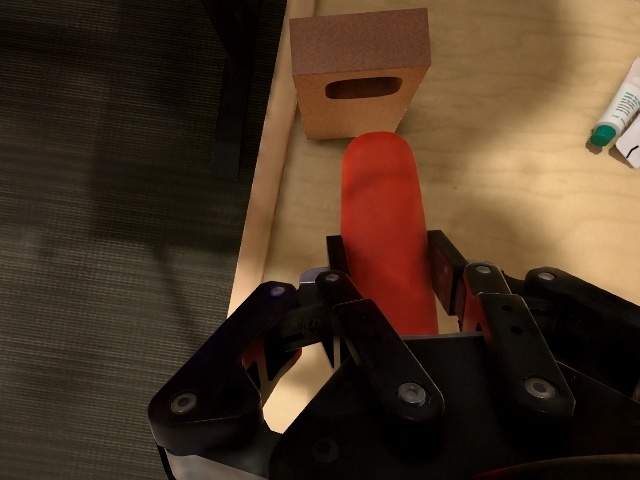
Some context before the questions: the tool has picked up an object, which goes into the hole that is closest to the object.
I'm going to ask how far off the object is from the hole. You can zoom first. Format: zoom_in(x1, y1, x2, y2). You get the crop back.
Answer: zoom_in(160, 0, 540, 380)
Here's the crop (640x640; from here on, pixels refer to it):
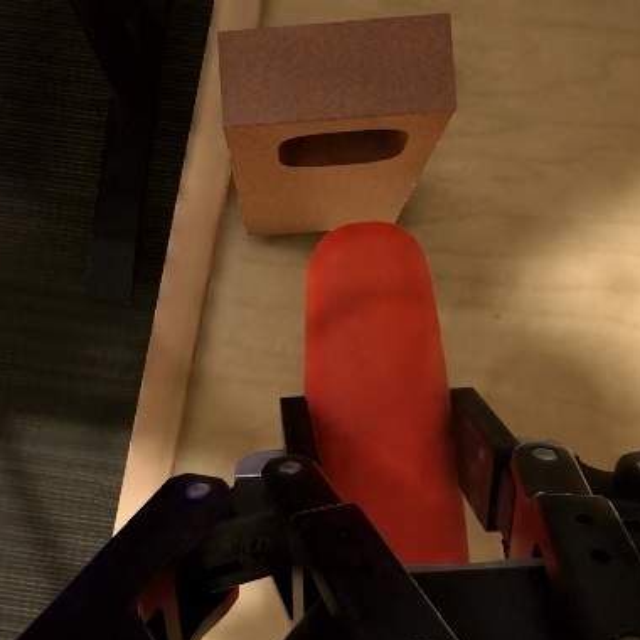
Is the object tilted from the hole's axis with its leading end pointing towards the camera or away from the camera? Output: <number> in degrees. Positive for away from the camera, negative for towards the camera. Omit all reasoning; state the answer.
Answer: 2.9
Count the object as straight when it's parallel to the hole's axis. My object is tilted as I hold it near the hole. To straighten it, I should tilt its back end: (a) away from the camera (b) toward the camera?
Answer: a
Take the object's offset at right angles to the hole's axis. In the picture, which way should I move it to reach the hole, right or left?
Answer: left
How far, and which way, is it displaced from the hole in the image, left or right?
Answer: 4 mm right
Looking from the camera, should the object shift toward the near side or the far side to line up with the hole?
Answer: Near side
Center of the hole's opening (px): [342, 149]
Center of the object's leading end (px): [362, 227]
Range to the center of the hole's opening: 18.6 cm
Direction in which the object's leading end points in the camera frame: [-0.06, -1.00, 0.08]
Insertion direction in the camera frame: [-0.06, -1.00, 0.03]
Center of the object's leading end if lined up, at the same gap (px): [347, 225]
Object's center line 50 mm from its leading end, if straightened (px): [375, 405]
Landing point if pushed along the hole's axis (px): [357, 152]
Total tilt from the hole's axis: 2.9°
